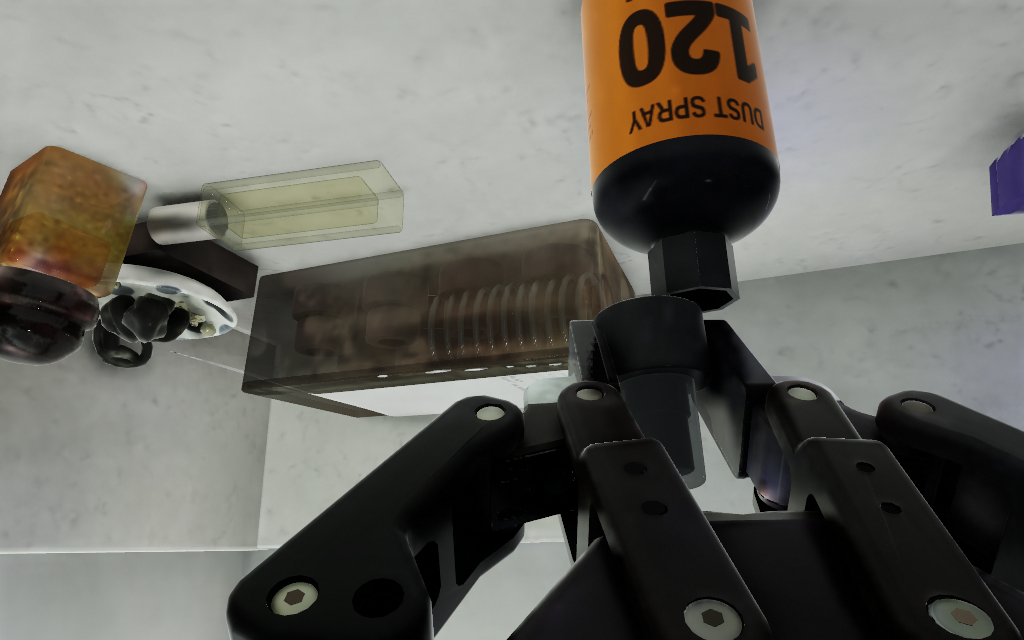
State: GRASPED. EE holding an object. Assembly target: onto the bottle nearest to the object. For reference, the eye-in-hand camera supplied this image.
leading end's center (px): (646, 318)
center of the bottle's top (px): (695, 301)
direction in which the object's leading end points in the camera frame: [-0.03, -0.91, 0.41]

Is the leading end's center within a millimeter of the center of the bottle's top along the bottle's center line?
no
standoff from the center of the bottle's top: 5 mm
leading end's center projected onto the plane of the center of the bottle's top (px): (644, 300)
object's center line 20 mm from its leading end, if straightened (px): (653, 399)

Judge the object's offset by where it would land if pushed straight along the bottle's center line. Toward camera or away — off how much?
4 mm toward the camera.

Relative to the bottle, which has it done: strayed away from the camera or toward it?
toward

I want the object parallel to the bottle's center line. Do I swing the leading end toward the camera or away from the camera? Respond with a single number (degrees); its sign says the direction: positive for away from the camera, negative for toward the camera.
-5

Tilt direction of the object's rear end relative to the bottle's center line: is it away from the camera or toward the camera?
toward

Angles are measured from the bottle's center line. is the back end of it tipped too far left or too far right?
right

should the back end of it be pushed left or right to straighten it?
left
